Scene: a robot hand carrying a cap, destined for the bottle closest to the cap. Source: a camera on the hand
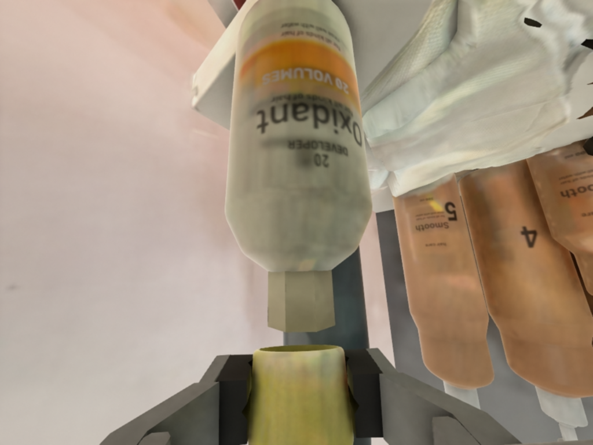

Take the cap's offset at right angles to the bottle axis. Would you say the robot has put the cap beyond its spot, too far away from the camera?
No
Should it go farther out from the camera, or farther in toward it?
Farther out from the camera, 5.4 mm.
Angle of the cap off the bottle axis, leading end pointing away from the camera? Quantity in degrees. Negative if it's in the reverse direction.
15
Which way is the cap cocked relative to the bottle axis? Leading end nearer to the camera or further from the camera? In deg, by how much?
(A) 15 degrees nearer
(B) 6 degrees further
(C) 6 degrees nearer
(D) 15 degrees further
D
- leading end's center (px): (298, 347)
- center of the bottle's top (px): (301, 322)
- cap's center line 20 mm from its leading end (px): (300, 418)
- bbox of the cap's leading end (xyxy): [253, 344, 343, 352]
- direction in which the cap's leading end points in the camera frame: [-0.03, -0.88, 0.48]
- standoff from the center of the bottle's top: 7.5 mm
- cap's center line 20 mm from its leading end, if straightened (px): (300, 410)
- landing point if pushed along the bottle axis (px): (297, 326)
